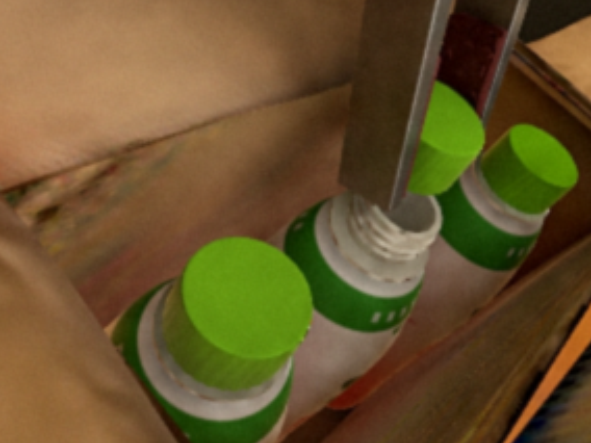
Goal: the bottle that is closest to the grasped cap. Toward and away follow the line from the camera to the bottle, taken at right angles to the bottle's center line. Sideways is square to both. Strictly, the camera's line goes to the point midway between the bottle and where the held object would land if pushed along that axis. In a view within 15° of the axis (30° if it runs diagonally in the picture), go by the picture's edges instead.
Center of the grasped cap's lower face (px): [406, 151]
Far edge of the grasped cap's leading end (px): [426, 129]
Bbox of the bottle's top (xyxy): [367, 170, 442, 239]
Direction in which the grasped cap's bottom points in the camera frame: [-0.39, 0.58, 0.72]
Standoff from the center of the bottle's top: 9.9 mm
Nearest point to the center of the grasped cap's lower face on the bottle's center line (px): [423, 182]
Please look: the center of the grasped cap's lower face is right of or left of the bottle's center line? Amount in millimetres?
Left, 9.1 mm
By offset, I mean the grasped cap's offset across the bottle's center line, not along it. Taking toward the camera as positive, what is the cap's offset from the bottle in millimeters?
-6.3 mm
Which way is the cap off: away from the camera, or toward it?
away
